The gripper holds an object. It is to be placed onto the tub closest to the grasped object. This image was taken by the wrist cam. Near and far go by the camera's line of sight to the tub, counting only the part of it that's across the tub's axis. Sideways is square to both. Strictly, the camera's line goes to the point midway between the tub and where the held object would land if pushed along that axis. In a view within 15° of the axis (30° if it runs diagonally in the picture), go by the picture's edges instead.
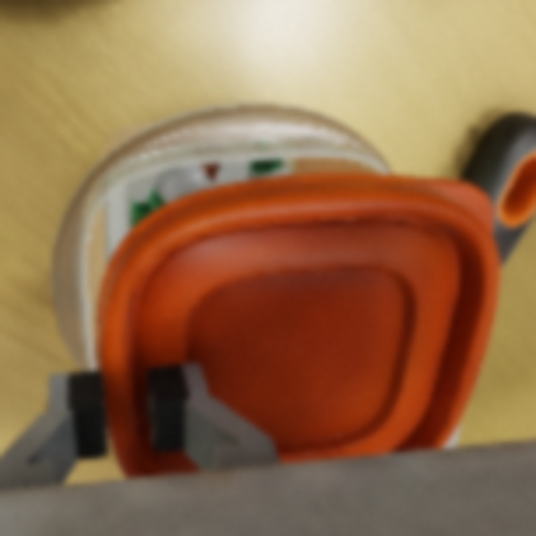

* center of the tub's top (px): (241,303)
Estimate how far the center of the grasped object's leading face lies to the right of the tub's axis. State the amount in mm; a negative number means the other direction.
8.0
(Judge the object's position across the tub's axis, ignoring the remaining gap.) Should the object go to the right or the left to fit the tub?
It should go to the left.
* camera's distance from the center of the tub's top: 19.8 cm
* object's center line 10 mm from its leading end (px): (305,369)
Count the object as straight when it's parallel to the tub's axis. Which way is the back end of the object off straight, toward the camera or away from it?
Toward the camera, by 3.7°.
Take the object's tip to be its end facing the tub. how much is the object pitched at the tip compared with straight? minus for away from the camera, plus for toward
-3.7°
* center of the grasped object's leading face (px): (293,349)
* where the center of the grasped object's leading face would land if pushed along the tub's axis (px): (267,301)
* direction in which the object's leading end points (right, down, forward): [-0.11, -0.48, 0.87]
